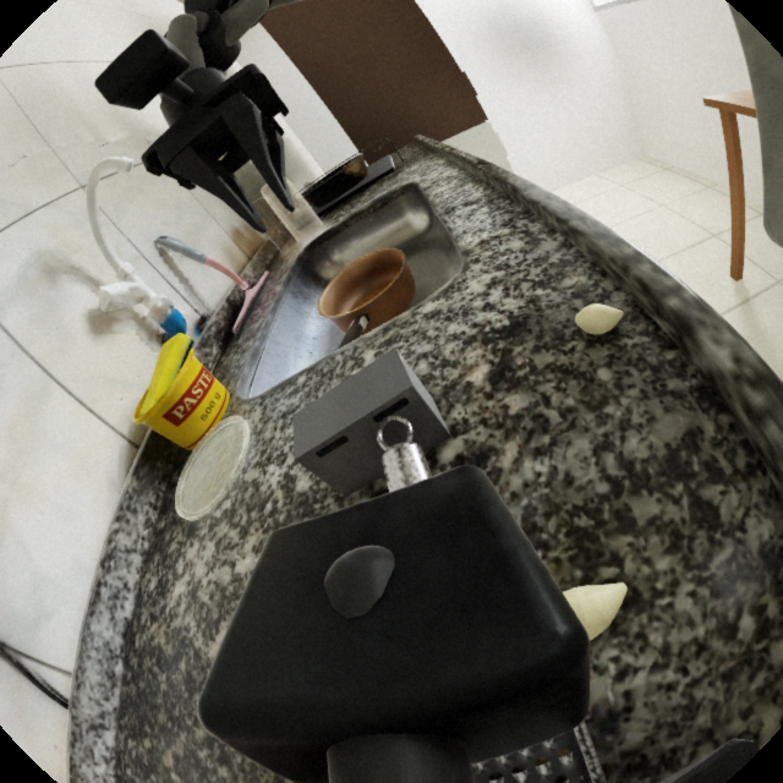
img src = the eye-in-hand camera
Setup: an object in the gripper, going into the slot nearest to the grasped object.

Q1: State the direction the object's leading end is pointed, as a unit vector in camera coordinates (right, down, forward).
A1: [-0.23, -0.67, 0.71]
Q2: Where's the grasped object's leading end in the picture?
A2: (389, 416)
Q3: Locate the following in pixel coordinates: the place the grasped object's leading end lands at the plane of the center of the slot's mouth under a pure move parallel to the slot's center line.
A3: (388, 414)
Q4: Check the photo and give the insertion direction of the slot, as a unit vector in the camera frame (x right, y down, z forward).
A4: [-0.22, -0.59, 0.77]
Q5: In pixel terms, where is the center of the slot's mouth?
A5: (391, 410)
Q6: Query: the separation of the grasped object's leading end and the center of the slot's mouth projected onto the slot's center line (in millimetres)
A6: 2 mm
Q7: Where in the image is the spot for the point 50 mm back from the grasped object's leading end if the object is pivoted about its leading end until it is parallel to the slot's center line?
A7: (413, 490)
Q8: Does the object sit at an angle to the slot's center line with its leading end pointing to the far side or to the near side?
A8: Near side
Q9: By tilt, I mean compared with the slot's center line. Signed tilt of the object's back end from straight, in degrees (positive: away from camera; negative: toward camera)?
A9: +6°
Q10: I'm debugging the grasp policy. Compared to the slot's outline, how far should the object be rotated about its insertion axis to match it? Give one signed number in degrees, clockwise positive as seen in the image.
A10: -13°
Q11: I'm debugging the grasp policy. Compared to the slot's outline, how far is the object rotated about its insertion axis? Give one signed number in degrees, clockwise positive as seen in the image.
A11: 13°
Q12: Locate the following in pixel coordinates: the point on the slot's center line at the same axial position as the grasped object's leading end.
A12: (391, 412)
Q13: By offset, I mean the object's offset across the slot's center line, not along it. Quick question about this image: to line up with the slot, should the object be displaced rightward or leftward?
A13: It should be displaced rightward.
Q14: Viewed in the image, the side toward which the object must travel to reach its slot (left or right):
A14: Right
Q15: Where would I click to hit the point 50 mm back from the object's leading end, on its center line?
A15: (414, 495)
